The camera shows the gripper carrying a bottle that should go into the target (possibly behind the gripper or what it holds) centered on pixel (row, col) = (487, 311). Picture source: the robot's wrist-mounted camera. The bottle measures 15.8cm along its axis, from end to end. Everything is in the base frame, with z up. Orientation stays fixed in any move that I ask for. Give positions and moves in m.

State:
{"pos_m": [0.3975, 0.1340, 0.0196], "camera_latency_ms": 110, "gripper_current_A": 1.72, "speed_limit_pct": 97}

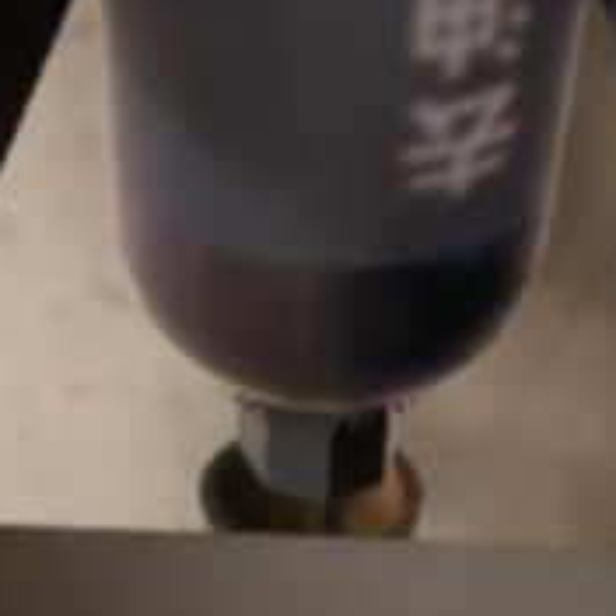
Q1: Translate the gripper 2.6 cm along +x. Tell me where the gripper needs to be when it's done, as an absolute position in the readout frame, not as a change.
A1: [0.4235, 0.1340, 0.0196]
